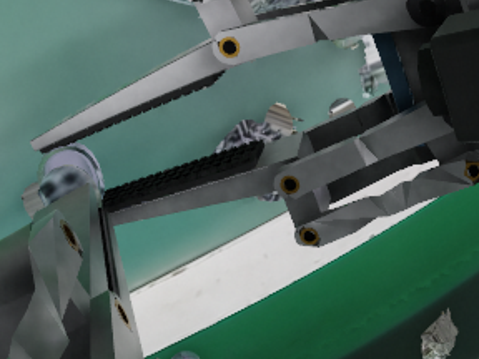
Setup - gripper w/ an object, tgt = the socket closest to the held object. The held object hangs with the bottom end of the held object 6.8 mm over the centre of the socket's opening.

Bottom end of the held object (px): (71, 196)
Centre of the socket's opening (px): (71, 182)
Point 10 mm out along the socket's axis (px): (70, 188)
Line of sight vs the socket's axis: 12.7°
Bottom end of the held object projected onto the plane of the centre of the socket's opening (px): (71, 192)

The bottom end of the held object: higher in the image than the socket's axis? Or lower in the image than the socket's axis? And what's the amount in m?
Lower, 0.0035 m

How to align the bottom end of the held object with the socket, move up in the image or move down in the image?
Up
